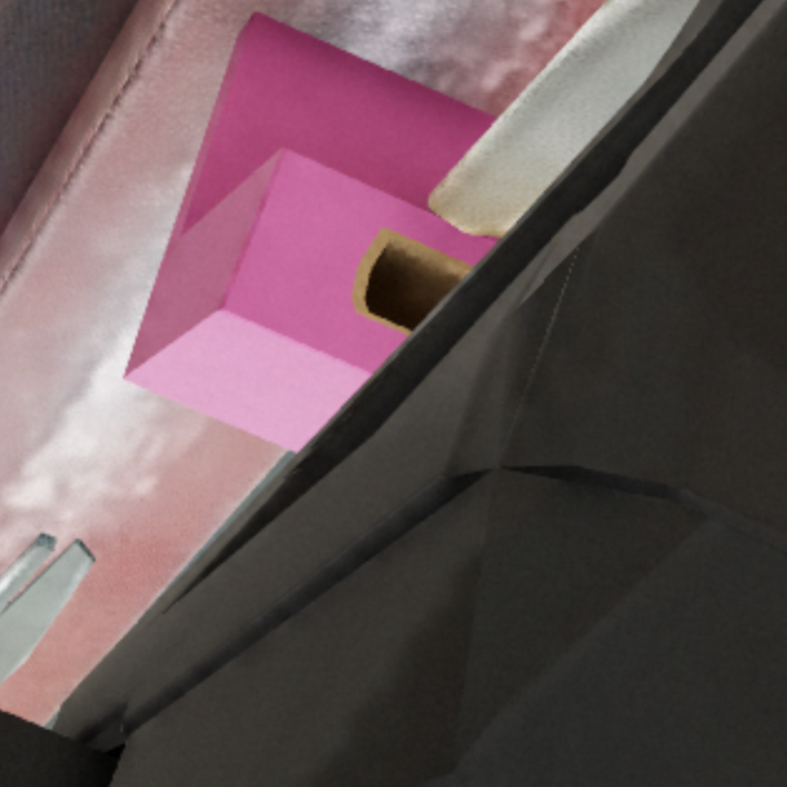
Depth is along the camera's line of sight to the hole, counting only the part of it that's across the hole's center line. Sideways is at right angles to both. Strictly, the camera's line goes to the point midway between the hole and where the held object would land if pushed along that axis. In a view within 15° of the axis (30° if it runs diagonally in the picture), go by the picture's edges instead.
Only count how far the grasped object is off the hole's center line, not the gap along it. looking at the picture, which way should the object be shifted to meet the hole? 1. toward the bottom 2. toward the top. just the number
1

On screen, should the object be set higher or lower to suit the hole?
lower

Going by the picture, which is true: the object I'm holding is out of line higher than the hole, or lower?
higher
